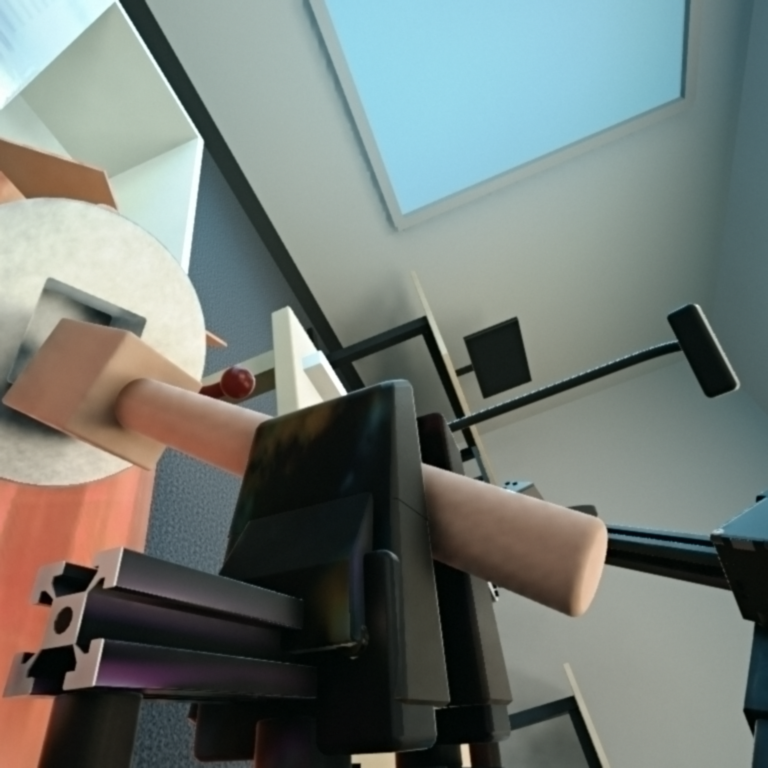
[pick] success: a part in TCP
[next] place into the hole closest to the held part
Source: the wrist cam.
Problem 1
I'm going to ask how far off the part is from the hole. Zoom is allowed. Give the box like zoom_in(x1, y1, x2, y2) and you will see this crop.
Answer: zoom_in(0, 180, 400, 580)
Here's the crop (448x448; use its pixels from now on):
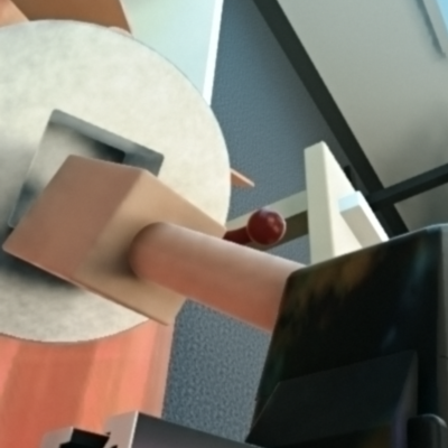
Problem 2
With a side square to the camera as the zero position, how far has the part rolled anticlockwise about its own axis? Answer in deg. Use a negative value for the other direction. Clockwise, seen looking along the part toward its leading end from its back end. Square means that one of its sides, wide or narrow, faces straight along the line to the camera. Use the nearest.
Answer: -11
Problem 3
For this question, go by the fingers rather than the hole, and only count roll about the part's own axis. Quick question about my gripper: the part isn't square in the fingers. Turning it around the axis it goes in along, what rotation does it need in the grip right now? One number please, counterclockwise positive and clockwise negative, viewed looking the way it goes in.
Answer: 2°
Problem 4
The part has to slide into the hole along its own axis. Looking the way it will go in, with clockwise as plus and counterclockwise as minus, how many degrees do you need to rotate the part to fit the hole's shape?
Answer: -13°
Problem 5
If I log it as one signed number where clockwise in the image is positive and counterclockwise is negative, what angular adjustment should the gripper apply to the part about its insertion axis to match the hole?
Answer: -13°
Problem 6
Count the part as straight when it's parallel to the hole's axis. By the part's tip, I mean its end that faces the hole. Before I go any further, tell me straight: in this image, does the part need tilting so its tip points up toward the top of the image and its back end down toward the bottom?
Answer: No
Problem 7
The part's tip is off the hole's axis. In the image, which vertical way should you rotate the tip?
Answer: Down
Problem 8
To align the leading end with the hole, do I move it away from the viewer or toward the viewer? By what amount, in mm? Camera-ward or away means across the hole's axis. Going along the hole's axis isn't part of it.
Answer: away, 1.4 mm
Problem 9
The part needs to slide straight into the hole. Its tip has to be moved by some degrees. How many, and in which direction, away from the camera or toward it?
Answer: 4 degrees, away from the camera.
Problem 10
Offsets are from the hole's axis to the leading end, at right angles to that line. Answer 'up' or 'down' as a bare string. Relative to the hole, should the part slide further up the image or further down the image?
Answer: up
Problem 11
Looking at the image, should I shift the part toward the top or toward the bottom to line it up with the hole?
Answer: Shift it toward the top of the image.
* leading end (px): (83, 226)
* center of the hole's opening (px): (93, 187)
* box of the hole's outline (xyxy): [6, 107, 165, 258]
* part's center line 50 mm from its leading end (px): (206, 267)
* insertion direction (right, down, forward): [-0.79, -0.11, 0.61]
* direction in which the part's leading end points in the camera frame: [-0.81, -0.17, 0.56]
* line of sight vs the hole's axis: 23°
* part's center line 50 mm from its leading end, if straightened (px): (194, 254)
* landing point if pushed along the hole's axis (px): (77, 224)
